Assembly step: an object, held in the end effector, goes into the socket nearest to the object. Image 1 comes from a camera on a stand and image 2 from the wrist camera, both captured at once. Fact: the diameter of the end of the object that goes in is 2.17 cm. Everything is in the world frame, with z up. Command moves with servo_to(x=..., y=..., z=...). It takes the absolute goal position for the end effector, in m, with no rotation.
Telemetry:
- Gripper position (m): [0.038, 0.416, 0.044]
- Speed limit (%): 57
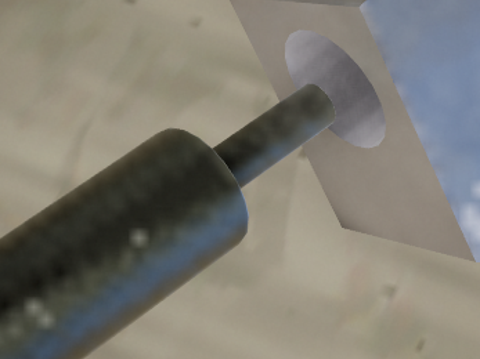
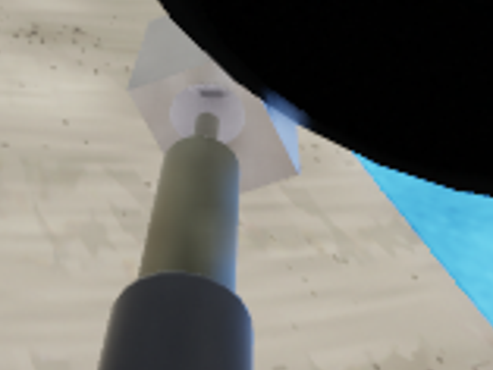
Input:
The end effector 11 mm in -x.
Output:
servo_to(x=0.027, y=0.416, z=0.044)
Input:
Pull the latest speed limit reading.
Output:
57%
